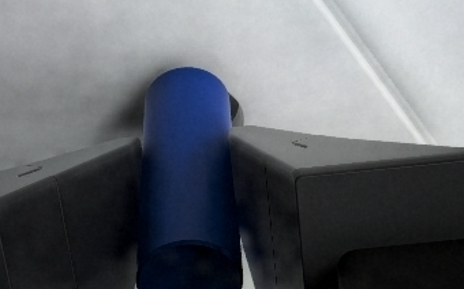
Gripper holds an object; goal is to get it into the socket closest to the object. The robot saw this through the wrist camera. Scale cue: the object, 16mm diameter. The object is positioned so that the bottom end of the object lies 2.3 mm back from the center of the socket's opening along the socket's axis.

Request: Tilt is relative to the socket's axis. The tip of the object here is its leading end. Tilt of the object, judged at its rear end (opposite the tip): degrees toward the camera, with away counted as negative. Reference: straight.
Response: -2°
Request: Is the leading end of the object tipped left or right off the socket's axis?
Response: right
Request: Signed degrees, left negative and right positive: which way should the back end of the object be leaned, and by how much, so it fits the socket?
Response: +3°
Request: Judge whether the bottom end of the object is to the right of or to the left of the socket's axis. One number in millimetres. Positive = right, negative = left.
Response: -1.7
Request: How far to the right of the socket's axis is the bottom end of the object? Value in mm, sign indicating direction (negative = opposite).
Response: -1.7
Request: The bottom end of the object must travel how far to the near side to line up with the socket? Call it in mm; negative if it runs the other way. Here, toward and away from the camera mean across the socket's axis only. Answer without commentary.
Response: -6.5
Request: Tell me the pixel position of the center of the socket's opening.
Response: x=199, y=123
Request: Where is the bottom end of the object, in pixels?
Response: x=187, y=101
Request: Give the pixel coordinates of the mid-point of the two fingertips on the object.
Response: x=195, y=151
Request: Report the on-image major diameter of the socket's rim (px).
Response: 88 px
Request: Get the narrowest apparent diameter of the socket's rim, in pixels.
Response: 74 px
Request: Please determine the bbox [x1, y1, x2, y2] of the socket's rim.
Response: [155, 85, 242, 159]
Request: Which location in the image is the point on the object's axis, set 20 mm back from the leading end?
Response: x=188, y=165
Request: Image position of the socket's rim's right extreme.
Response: x=243, y=117
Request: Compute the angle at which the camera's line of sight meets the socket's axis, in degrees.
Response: 32°
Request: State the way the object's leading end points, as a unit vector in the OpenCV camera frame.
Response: [-0.03, -0.54, 0.84]
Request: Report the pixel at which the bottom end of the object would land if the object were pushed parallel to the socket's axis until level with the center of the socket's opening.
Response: x=186, y=95
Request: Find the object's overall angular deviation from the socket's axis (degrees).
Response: 4°
